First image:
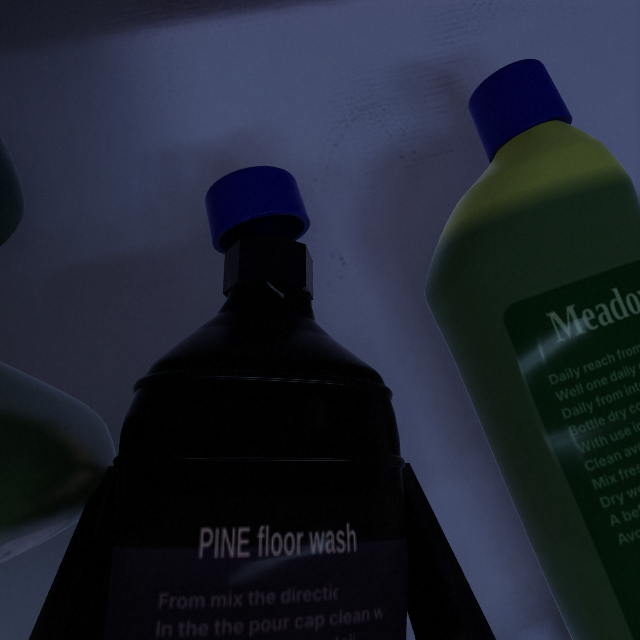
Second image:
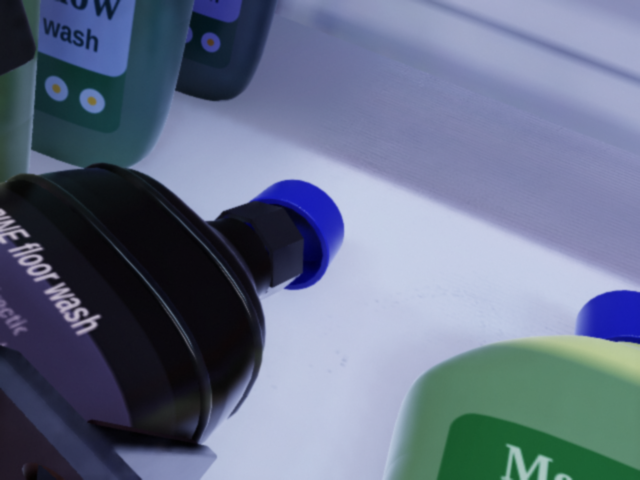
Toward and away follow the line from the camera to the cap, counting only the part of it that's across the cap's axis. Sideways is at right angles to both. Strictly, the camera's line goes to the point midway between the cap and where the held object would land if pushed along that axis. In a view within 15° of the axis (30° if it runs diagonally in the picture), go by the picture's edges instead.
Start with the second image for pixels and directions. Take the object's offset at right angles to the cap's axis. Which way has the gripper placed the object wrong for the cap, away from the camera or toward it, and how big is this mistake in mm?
Toward the camera, 5.3 mm.

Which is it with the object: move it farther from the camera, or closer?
Move it farther from the camera, 5.3 mm.

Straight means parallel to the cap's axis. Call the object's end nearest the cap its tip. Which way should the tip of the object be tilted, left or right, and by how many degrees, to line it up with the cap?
Left, 17 degrees

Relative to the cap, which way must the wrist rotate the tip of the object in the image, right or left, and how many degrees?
Left, 17 degrees

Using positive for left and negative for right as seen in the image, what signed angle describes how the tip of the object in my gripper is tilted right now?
-17°
